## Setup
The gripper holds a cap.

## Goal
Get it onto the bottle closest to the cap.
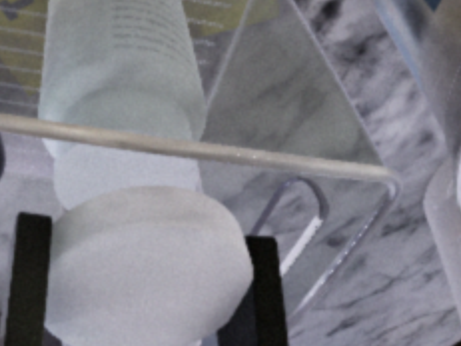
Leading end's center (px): (140, 261)
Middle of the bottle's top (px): (126, 183)
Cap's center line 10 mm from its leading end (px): (145, 296)
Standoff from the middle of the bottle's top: 37 mm
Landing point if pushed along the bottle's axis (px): (130, 148)
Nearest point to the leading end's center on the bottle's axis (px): (133, 295)

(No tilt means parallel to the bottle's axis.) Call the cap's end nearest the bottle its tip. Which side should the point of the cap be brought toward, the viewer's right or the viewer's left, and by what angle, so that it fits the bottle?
The viewer's right, 3.3°

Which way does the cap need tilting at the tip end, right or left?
Right

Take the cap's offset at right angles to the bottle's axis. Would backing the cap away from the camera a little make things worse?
No

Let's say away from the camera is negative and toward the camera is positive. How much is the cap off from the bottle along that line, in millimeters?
+14 mm

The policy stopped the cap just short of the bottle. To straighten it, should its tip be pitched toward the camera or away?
Its tip should be pitched toward the camera.

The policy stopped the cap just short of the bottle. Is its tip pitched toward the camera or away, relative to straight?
Its tip is pitched away from the camera.
